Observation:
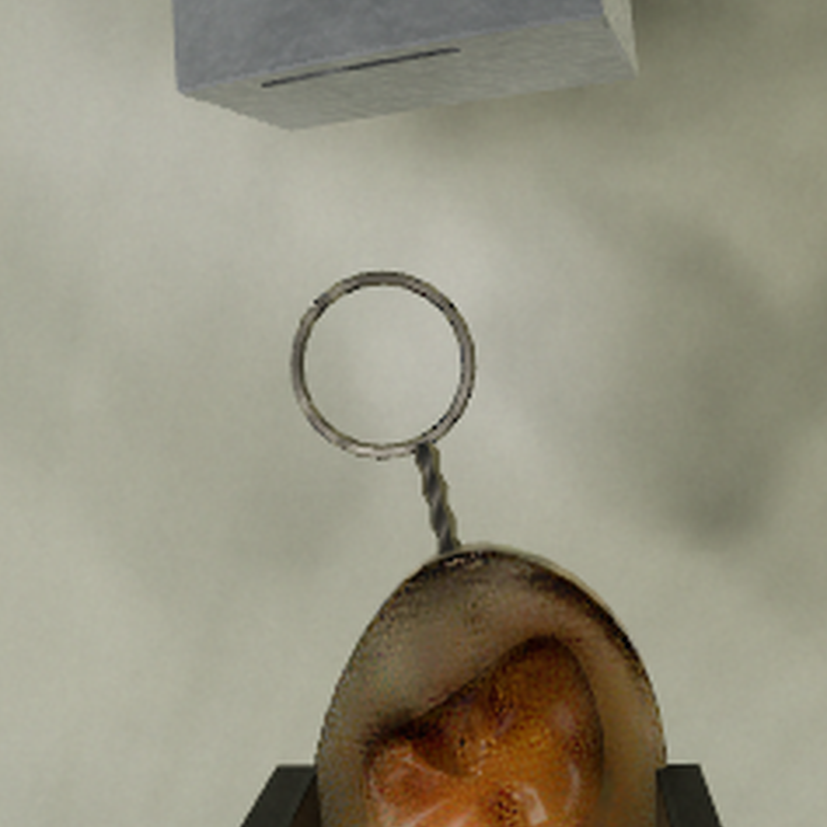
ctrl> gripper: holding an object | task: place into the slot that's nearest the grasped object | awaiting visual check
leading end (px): (373,271)
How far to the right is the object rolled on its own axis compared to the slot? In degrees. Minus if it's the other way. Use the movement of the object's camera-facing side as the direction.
11
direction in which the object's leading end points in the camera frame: [-0.08, -0.99, -0.13]
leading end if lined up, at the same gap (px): (374,263)
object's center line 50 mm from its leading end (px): (408,626)
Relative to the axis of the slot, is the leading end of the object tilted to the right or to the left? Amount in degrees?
right, 1°
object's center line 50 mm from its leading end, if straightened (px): (411,627)
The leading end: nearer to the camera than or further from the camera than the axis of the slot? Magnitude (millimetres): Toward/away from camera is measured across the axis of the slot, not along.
further, 14.8 mm
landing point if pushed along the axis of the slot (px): (357,93)
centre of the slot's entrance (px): (357,66)
